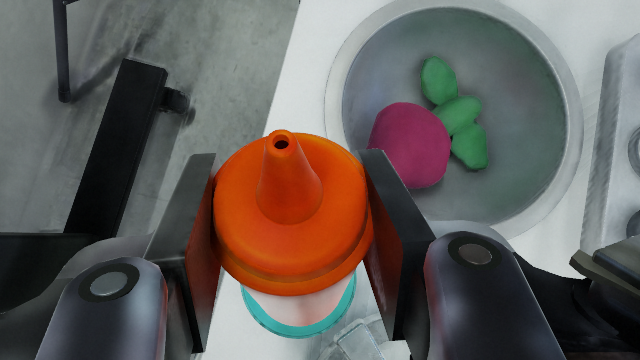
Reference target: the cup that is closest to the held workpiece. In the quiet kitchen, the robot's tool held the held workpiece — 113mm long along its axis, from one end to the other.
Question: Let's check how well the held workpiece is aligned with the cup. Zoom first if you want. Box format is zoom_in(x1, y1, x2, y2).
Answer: zoom_in(150, 30, 480, 360)
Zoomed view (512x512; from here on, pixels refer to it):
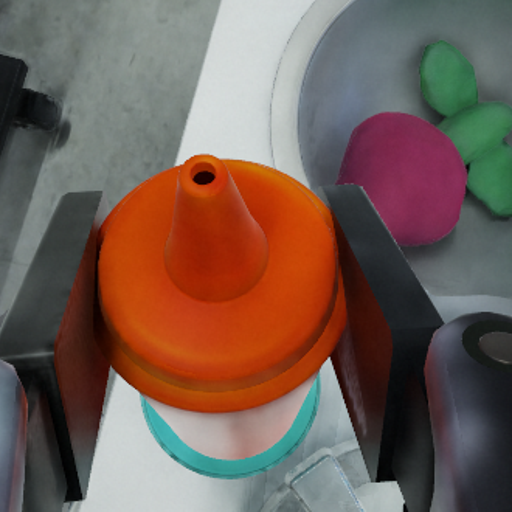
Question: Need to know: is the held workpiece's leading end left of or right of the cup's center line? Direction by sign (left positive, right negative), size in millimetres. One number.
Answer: 0
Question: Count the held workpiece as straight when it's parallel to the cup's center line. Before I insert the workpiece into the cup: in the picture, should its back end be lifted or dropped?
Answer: Dropped
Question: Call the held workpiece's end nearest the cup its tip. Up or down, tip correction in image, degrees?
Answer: Up 15°
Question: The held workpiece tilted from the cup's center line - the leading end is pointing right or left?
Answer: Right
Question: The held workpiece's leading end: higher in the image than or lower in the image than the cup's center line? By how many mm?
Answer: 0 mm
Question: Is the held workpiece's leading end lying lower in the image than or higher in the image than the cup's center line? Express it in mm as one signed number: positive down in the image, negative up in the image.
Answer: 0
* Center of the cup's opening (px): (231, 384)
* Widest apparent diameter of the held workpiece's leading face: 142 px
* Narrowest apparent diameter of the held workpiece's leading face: 138 px
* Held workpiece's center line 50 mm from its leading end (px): (227, 339)
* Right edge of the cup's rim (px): (317, 384)
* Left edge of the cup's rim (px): (143, 385)
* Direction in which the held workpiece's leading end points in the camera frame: [-0.03, 0.40, 0.92]
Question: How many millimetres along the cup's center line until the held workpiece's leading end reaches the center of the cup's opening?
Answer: Hard to tell from nearly end-on: roughly 0 to 14 mm. A look from the side would help.
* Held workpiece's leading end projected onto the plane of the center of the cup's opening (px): (231, 384)
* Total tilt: 15°
